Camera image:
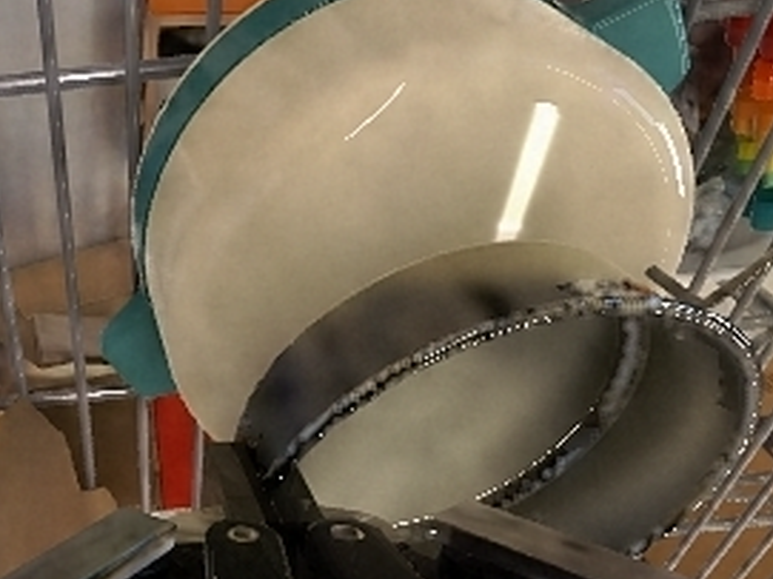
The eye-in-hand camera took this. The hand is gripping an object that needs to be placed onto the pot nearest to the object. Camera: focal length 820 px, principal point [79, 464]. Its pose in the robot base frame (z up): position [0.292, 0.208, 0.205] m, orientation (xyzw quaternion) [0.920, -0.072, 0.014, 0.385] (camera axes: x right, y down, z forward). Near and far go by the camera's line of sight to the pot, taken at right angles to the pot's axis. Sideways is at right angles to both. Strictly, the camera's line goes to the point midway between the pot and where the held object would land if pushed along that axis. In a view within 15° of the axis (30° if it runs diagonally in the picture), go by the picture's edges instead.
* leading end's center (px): [426, 410]
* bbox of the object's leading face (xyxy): [232, 235, 632, 533]
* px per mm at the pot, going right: 4.7
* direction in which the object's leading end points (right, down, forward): [-0.13, -0.73, 0.67]
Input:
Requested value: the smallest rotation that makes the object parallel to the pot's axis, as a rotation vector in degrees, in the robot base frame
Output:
[-2, -3, 0]
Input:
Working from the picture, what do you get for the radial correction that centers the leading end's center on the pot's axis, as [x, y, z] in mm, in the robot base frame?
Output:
[7.5, 6.0, 0.0]
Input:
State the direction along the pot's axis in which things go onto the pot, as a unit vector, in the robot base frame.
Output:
[0.00, 0.00, -1.00]
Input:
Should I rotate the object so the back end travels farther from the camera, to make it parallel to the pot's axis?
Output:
no
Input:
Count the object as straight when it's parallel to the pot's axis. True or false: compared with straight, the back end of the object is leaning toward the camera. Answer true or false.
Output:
false
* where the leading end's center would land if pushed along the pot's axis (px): [394, 354]
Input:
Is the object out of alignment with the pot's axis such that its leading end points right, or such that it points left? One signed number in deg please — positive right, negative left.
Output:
-1
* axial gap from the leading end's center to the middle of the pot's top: 19.9 mm
